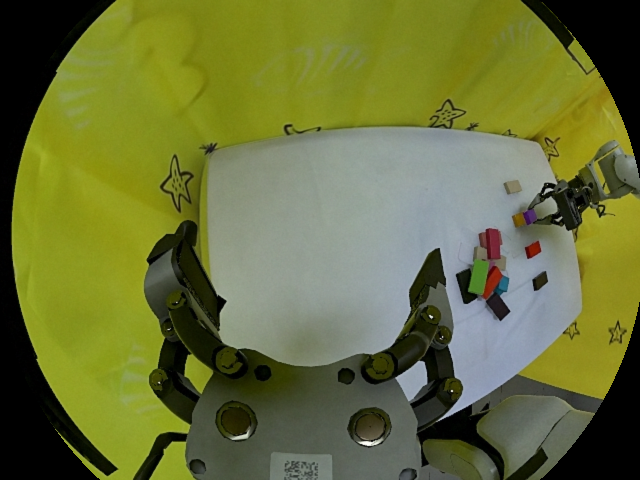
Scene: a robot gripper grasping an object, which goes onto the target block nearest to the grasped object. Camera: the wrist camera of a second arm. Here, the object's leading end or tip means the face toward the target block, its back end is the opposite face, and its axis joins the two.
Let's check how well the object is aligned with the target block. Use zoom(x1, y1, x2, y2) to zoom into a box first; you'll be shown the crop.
zoom(480, 170, 580, 270)
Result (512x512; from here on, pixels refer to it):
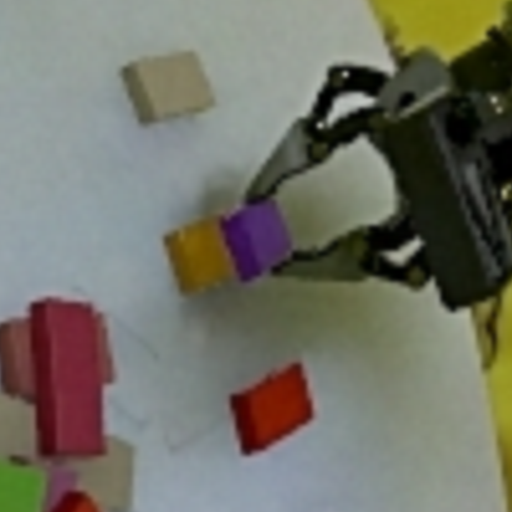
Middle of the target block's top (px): (235,240)
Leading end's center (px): (246,240)
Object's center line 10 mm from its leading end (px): (263,232)
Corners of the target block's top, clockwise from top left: (178,228), (265,195), (285,252), (199,291)
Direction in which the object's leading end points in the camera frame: [-0.23, 0.28, 0.93]
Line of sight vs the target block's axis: 56°
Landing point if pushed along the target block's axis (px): (217,252)

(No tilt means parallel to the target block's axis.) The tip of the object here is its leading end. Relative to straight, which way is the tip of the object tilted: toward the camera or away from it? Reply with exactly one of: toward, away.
toward

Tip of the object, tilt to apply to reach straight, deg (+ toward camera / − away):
-12°

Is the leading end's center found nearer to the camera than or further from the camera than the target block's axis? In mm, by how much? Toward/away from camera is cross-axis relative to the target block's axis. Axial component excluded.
Hard to tell from this view: somewhere between 28.0 mm nearer and 8.0 mm nearer. A closer look or another angle would help.
